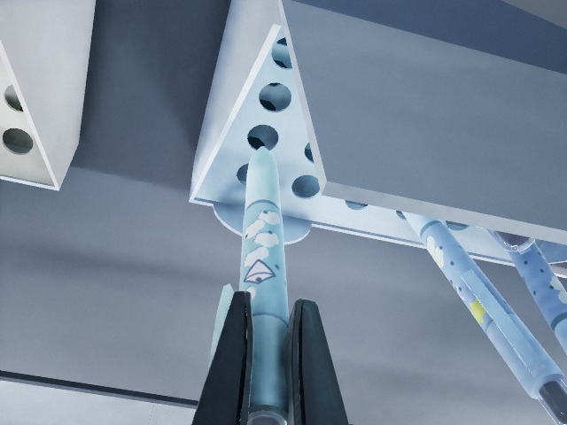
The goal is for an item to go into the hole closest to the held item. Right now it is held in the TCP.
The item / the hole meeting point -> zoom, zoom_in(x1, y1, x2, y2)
zoom_in(190, 80, 320, 210)
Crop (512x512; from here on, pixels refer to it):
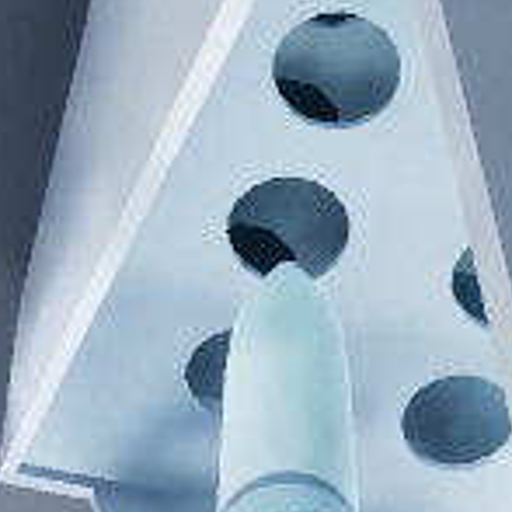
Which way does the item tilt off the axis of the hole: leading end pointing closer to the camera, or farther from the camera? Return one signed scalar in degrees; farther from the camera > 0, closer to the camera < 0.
+9
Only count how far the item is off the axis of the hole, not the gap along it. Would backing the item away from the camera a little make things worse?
No
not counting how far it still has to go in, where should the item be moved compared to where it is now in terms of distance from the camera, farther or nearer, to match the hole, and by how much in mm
farther, 2.0 mm
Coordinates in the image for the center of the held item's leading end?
(287, 273)
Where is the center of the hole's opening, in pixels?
(288, 230)
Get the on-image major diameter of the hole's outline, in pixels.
125 px
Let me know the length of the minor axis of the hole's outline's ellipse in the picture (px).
107 px
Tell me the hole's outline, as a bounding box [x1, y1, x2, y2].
[226, 176, 351, 283]
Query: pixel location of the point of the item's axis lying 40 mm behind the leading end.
(287, 472)
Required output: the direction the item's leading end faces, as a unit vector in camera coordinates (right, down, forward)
[-0.03, -0.47, 0.88]
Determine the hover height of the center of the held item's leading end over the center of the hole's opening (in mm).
11.1 mm
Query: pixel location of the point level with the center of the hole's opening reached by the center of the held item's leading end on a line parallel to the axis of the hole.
(287, 211)
